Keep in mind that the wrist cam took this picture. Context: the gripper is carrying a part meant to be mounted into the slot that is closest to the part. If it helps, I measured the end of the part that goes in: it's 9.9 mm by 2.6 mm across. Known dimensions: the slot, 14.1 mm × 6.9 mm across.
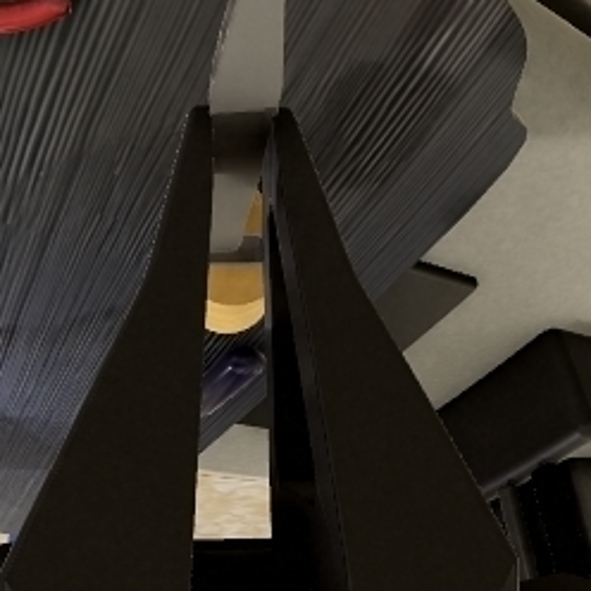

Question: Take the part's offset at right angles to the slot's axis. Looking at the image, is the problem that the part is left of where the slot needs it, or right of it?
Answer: It's left of it.

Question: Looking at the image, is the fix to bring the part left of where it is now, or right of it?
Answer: The fix is to bring it right.

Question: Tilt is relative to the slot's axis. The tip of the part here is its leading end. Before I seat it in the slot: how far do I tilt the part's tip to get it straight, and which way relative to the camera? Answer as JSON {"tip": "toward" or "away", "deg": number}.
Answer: {"tip": "away", "deg": 4}

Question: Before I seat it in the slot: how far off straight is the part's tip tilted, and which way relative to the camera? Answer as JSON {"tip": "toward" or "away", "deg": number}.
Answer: {"tip": "toward", "deg": 4}

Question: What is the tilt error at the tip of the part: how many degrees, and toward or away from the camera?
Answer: 4° toward the camera
